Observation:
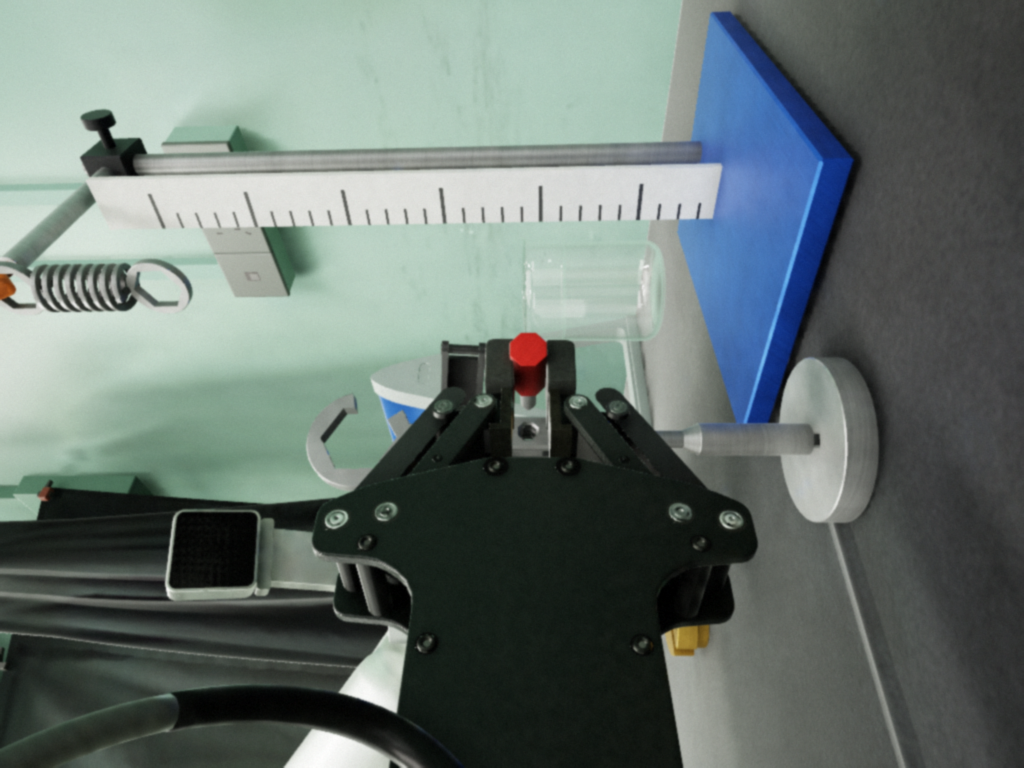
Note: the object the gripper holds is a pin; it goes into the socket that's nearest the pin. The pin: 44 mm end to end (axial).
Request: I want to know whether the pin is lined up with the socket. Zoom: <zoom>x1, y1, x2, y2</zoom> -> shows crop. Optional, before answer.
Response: <zoom>480, 340, 590, 450</zoom>
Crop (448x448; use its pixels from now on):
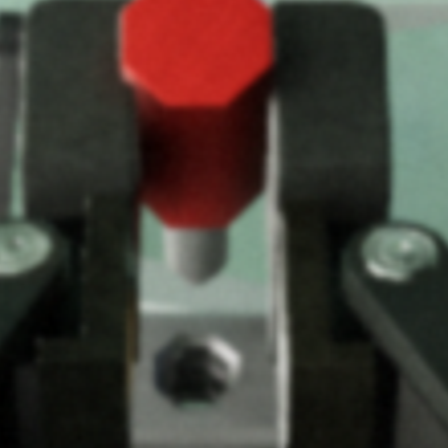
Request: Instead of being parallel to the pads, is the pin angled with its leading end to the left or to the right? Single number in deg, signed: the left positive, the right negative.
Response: 0
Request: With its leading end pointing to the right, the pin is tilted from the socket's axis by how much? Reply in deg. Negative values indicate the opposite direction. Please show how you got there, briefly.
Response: Leading end at (196, 271)
30 mm back along its center line: (197, 120)
If it were straight, that would be at (200, 81)
The difference has a component of 2.7 px to the left
At about 14.15 px/mm, that's 2.7 / 14.15 = 0.2 mm
Its tail end leans asin(0.2 / 30) = 0° that way
=> 0
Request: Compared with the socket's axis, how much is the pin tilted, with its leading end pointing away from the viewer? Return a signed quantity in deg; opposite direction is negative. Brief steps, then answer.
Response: If it were straight, the pin would be seen about 27° from end-on
It's seen about 21° from end-on
Its tail end leans 27 - 21 = 6° toward the viewer, so its leading end points away from the viewer
=> +6
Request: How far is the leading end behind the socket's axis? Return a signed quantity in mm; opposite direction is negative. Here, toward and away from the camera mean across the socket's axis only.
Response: +4.9
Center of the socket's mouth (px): (195, 372)
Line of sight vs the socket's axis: 25 degrees
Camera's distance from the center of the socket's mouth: 22.3 cm
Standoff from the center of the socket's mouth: 8.6 mm
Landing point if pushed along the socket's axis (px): (195, 318)
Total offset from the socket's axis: 4.9 mm
